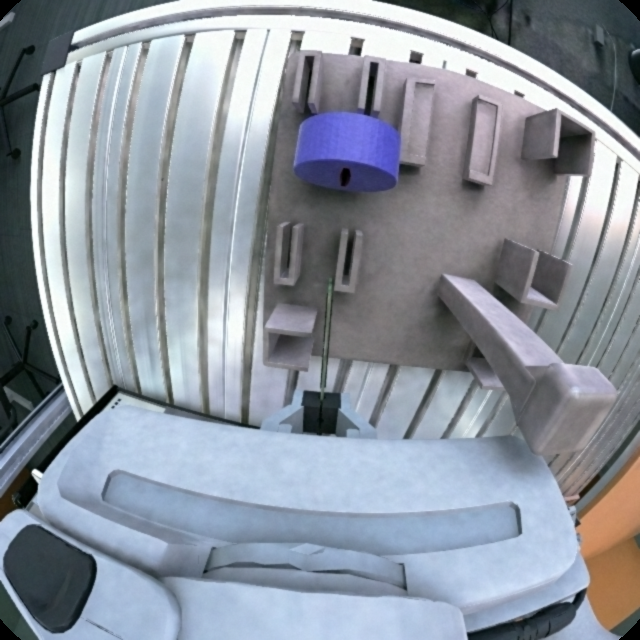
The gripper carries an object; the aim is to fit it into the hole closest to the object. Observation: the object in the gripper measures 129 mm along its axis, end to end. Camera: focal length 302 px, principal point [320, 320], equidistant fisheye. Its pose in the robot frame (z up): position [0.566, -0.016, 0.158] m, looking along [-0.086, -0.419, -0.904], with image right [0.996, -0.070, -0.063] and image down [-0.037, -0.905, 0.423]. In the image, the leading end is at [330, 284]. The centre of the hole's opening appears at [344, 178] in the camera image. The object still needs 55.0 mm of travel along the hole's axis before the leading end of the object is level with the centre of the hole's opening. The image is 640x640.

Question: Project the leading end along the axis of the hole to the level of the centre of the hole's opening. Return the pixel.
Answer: [344, 177]
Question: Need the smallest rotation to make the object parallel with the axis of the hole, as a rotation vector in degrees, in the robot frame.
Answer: [-10, 1, -3]
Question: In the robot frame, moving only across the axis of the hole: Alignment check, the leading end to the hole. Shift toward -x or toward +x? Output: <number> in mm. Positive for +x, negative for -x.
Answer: 0
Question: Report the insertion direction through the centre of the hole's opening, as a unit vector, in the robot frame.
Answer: [0.18, 0.95, -0.25]
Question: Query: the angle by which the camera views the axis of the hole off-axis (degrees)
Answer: 73.6°
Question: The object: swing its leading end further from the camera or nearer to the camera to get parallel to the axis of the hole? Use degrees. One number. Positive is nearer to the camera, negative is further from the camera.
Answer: -10.3
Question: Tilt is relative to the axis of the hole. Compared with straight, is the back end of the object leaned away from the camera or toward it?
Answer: Away from the camera
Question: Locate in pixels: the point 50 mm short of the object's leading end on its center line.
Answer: [323, 372]
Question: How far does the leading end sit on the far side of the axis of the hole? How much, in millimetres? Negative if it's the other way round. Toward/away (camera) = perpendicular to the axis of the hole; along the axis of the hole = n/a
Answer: -2
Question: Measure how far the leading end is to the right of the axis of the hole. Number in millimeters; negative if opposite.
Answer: 0
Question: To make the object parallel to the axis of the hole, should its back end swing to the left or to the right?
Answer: Left
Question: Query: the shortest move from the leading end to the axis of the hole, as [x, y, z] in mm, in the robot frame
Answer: [0.4, -0.5, -1.7]
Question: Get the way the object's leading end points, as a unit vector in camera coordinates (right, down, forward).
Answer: [0.06, -0.93, -0.36]
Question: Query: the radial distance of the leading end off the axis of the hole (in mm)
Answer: 2 mm
